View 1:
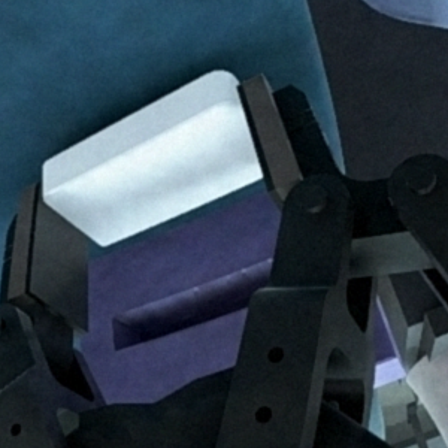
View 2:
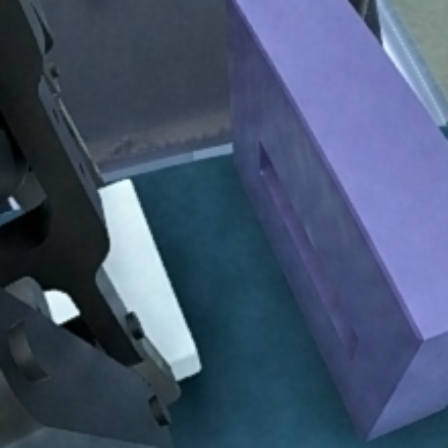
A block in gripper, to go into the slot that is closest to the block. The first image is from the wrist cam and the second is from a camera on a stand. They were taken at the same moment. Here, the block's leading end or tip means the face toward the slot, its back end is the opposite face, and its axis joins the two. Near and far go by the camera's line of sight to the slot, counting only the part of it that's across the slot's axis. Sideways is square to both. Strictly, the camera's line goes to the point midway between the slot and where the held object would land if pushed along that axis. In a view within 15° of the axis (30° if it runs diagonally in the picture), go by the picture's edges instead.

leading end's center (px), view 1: (186, 194)
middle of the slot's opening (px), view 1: (191, 307)
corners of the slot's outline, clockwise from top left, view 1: (111, 316), (272, 257), (282, 294), (114, 351)
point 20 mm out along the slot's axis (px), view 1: (160, 283)
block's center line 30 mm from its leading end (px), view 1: (129, 134)
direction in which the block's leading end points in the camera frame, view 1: [0.43, 0.59, 0.68]
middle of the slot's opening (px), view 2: (303, 244)
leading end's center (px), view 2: (163, 268)
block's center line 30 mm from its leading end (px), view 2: (54, 312)
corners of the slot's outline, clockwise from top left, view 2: (259, 138), (359, 340), (351, 362), (259, 170)
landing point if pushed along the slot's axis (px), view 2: (276, 229)
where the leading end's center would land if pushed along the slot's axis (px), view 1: (229, 243)
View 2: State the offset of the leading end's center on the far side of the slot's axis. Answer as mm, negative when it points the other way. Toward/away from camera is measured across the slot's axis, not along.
23.0
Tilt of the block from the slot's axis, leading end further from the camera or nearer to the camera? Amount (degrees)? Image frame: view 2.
further, 2°
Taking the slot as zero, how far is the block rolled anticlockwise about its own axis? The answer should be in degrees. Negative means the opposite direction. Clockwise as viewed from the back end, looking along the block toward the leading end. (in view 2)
1
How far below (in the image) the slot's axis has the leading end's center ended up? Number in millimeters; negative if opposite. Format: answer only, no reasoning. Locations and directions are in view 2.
-5.7
